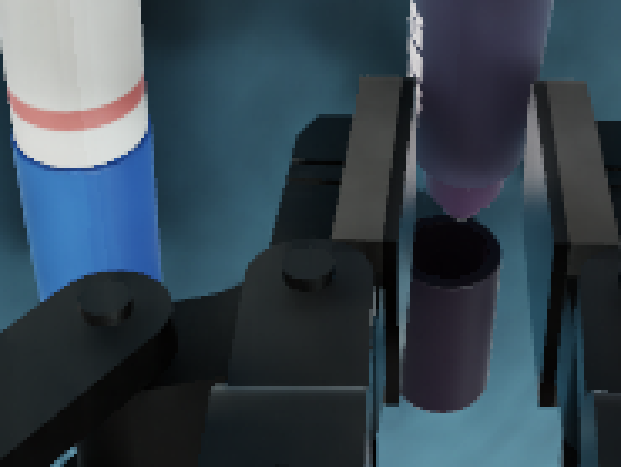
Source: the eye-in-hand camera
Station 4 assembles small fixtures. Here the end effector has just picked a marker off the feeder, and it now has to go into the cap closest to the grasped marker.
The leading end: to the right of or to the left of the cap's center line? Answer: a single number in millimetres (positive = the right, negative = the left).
+2
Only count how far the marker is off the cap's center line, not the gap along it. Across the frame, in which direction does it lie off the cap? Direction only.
right
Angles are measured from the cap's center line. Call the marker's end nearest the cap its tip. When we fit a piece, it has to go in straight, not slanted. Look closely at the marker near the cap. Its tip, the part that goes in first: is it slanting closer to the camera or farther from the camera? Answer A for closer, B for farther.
B
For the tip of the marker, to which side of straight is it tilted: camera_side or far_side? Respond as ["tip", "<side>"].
["tip", "far_side"]
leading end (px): (460, 216)
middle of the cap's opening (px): (447, 249)
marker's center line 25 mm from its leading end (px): (467, 138)
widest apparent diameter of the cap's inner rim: 78 px
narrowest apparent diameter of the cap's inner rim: 53 px
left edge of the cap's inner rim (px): (408, 246)
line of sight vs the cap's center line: 47°
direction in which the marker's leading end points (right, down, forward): [-0.04, 0.45, 0.89]
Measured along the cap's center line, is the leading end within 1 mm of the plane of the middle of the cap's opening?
no
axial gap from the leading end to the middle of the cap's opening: 8 mm
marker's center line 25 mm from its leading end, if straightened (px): (468, 87)
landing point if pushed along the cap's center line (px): (457, 251)
